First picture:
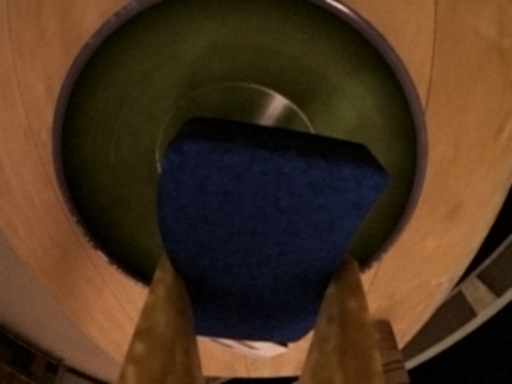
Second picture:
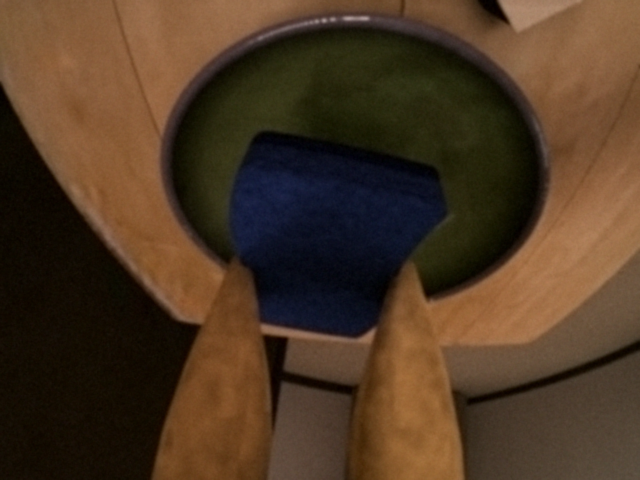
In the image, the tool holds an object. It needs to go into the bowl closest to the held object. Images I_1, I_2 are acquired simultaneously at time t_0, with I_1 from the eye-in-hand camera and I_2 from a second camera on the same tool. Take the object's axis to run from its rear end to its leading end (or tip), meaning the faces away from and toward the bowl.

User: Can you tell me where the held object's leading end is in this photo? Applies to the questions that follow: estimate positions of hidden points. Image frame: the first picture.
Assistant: (257, 247)
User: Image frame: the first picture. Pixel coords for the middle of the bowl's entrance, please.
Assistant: (231, 207)
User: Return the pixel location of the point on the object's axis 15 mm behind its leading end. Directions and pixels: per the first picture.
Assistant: (257, 273)
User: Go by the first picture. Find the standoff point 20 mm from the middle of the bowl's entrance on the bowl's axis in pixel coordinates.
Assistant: (227, 235)
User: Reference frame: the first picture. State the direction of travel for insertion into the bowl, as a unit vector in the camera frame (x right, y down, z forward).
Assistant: [0.00, -0.55, 0.84]
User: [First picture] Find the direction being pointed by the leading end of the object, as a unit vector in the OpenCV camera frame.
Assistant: [0.00, -0.56, 0.83]
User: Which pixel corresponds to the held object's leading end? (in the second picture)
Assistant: (324, 244)
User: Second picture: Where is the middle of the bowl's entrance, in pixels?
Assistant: (352, 226)
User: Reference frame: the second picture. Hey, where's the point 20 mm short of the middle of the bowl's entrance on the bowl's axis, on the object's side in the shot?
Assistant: (350, 258)
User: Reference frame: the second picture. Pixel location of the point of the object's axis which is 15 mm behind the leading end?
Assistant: (321, 272)
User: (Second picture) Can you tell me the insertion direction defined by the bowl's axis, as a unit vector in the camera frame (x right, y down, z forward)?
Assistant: [0.11, -0.79, 0.60]
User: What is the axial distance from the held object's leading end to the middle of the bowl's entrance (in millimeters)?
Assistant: 19.4 mm
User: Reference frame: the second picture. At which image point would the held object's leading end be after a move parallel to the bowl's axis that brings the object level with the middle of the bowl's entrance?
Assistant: (328, 214)
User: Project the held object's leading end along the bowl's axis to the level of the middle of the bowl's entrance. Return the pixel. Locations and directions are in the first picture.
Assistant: (257, 220)
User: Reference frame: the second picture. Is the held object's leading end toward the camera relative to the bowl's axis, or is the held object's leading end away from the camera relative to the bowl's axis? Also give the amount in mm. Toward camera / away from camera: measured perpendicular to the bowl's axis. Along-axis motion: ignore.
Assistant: Toward, 8.3 mm
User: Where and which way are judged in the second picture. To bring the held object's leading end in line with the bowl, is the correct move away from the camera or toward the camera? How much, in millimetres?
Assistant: Away, 8.3 mm
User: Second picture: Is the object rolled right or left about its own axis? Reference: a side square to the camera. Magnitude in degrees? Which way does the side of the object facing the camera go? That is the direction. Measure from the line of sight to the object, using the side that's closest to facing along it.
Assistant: Right, 2°
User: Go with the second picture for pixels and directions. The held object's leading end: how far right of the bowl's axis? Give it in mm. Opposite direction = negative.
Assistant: -12.9
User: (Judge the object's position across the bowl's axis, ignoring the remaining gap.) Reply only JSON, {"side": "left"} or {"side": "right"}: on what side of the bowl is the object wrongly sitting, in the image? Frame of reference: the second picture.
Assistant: {"side": "left"}
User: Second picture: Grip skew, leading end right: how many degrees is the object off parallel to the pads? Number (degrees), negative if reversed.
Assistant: 3
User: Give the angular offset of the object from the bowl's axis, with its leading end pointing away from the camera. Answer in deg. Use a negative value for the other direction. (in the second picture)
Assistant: 1
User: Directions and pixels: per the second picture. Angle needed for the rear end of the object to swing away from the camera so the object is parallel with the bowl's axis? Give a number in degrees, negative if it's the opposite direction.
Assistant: 1
